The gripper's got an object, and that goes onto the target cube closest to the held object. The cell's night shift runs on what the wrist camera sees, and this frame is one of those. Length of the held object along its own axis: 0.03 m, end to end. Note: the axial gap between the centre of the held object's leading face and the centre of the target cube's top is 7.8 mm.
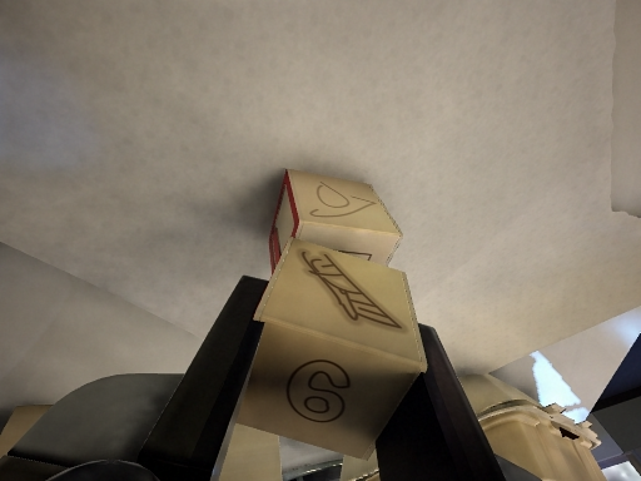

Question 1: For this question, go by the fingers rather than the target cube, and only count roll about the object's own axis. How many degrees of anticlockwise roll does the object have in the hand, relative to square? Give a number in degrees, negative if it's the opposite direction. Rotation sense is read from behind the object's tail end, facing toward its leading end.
1

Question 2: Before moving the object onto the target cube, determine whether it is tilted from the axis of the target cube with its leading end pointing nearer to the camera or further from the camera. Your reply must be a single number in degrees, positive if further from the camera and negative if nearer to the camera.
17

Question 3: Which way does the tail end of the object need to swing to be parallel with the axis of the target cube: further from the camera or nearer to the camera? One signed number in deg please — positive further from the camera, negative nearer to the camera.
17

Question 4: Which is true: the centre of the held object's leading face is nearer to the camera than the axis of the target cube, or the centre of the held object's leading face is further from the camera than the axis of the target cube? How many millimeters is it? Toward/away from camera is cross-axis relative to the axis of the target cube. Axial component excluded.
Further, 1 mm

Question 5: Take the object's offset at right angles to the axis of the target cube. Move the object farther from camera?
No

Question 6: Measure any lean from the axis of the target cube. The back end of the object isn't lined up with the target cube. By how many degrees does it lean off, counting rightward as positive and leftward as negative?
-14°

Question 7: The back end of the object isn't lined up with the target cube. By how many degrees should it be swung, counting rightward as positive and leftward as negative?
+14°

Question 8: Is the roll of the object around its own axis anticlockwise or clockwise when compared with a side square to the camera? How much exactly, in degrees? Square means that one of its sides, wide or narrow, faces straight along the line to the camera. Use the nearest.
Clockwise, 11 degrees
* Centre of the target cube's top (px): (336, 270)
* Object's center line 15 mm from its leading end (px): (324, 339)
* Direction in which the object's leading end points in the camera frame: [0.11, -0.45, 0.89]
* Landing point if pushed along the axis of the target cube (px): (324, 278)
